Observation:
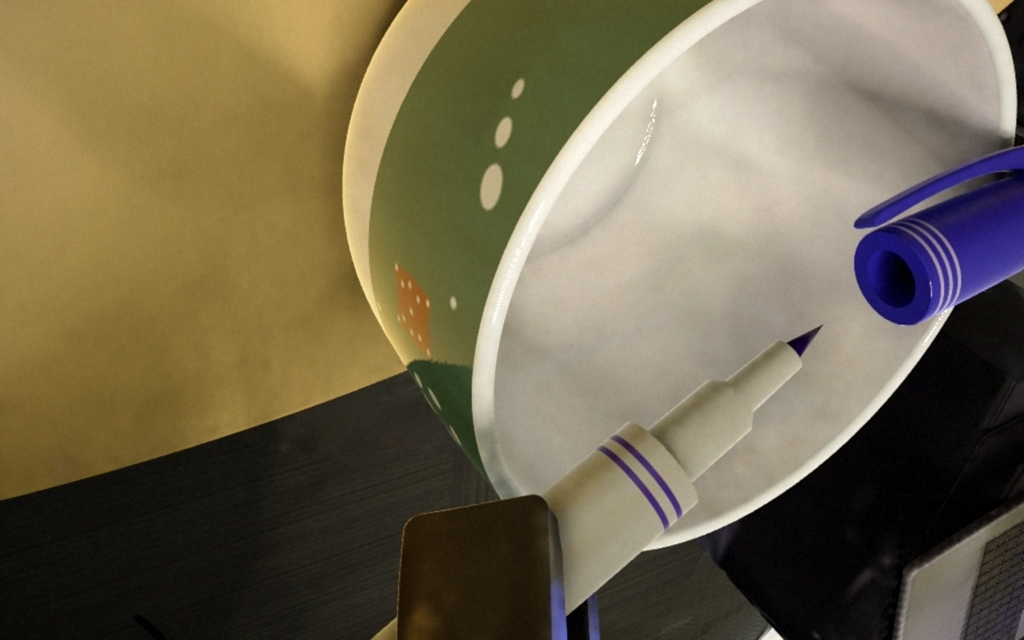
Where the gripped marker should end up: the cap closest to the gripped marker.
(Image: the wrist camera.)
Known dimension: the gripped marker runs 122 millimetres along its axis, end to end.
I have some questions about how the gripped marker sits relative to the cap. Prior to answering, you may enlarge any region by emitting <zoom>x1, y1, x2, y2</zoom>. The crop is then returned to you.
<zoom>640, 90, 1020, 470</zoom>
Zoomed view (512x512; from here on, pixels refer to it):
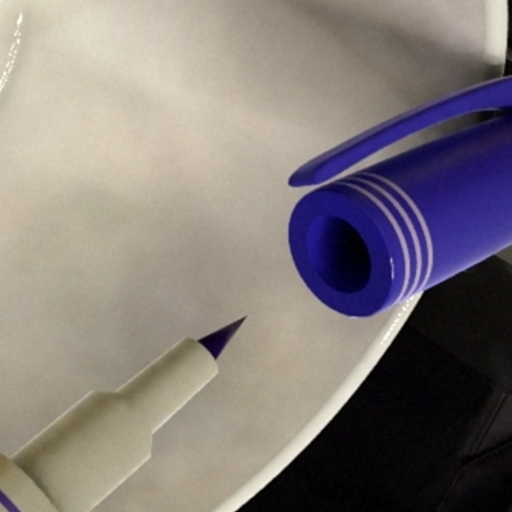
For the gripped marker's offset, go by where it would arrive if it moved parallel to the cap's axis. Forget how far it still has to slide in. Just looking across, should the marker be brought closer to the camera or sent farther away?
farther away
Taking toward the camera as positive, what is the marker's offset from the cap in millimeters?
8.8 mm
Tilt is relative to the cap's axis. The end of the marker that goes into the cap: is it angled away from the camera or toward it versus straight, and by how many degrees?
Toward the camera, 9°
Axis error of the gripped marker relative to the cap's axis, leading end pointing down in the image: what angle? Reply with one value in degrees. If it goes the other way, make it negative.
-14
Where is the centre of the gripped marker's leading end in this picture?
(248, 314)
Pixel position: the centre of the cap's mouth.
(337, 254)
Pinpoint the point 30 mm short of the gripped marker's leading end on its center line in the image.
(61, 474)
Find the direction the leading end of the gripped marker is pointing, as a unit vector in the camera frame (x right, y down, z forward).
[0.77, -0.60, 0.19]
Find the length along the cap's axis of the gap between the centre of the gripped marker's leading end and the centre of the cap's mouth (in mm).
22.7 mm
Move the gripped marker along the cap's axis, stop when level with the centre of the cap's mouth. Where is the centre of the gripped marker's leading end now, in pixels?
(389, 248)
